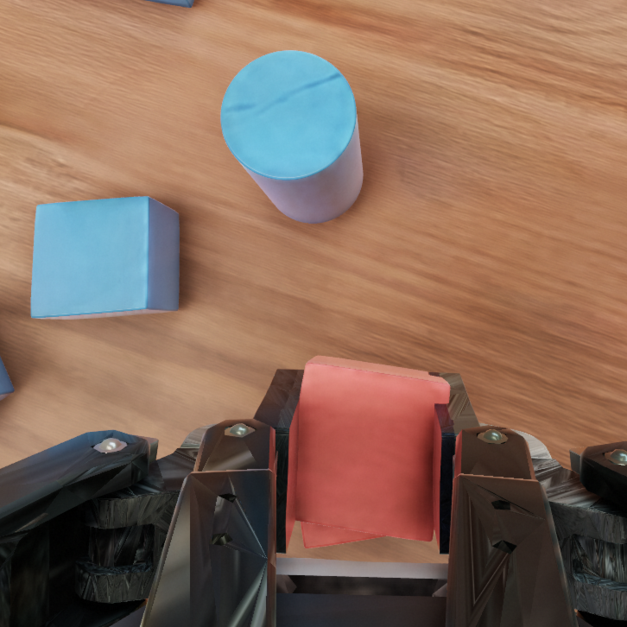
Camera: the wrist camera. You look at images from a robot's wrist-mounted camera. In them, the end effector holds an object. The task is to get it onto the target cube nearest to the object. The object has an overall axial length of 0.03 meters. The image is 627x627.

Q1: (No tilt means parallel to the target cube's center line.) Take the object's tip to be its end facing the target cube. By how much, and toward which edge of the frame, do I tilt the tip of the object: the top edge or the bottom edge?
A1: 2° toward the bottom edge

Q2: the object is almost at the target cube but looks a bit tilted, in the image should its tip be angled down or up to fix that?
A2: its tip should be angled down.

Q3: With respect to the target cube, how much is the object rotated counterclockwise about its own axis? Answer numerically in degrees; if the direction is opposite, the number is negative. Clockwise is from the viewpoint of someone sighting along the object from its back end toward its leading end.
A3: -18

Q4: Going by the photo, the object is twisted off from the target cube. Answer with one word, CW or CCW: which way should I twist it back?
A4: CCW

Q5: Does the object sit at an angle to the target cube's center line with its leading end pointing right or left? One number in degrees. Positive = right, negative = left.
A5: -1

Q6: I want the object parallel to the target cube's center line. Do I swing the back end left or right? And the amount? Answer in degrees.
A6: Left, 1 deg

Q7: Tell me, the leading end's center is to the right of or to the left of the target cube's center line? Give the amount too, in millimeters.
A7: Right, 2.6 mm

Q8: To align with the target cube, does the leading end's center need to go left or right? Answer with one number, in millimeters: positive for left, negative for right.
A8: +2.6

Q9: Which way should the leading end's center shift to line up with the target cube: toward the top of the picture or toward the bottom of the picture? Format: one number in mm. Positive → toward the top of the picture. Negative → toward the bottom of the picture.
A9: -9.5

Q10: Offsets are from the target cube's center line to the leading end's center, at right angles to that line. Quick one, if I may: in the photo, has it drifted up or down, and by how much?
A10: Up, 9.5 mm

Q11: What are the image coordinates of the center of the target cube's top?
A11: (356, 470)

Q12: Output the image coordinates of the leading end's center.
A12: (367, 426)

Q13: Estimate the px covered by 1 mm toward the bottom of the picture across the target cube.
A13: 4.7

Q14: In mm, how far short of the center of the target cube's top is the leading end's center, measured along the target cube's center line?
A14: Unclear from nearly end-on: probably 0 to 12 mm. A look from the side would settle it.

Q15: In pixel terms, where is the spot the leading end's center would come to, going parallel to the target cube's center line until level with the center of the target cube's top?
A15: (367, 426)

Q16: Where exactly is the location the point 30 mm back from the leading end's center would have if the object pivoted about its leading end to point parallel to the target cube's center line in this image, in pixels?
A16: (365, 447)
